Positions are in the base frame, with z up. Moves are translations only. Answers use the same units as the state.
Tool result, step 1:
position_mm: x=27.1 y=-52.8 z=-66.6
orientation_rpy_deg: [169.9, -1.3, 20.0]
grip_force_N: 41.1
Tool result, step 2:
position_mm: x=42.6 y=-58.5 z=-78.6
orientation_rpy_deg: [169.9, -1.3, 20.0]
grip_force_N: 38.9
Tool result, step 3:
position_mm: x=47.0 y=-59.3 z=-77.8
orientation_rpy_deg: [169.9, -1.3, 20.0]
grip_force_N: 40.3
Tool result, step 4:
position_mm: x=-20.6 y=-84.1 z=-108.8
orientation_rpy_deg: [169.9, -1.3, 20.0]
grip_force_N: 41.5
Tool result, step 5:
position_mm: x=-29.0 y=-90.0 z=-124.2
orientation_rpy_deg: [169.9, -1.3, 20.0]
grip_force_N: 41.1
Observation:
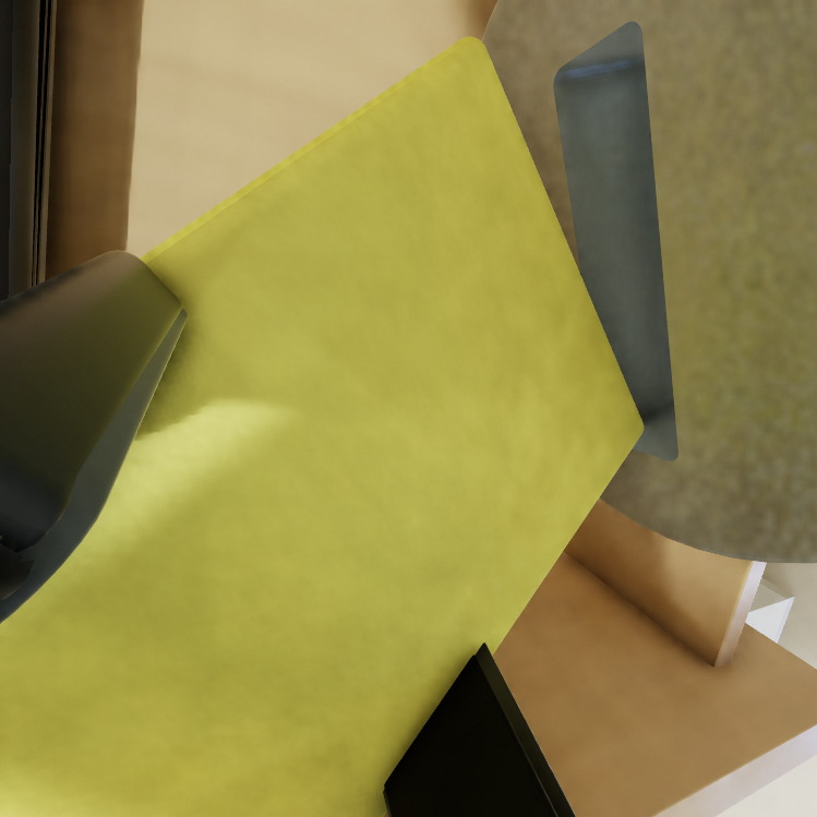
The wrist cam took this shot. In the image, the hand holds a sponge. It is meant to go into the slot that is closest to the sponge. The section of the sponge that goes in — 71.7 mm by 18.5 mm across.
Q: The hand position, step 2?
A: x=42.6 y=-58.5 z=-78.6
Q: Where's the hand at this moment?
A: x=-29.0 y=-90.0 z=-124.2
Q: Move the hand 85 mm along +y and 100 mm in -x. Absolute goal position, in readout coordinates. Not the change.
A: x=-129.0 y=-5.0 z=-124.2
